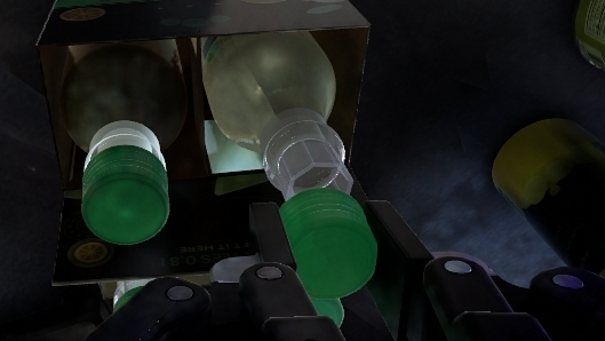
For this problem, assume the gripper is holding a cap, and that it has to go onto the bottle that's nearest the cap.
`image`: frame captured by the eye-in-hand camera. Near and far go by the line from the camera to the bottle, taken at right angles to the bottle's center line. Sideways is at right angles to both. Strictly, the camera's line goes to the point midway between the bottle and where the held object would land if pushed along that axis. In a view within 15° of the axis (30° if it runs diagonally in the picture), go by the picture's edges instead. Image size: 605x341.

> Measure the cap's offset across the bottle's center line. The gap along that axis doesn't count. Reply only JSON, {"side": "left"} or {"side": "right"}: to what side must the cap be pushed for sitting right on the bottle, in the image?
{"side": "right"}

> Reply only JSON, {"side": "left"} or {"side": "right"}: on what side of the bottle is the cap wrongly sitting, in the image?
{"side": "left"}

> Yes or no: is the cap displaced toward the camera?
No

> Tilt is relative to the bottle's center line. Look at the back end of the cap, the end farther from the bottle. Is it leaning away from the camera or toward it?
Toward it

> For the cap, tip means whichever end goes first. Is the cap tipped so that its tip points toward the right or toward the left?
Its tip points toward the right.

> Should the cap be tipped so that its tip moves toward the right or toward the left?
Its tip should move toward the left.
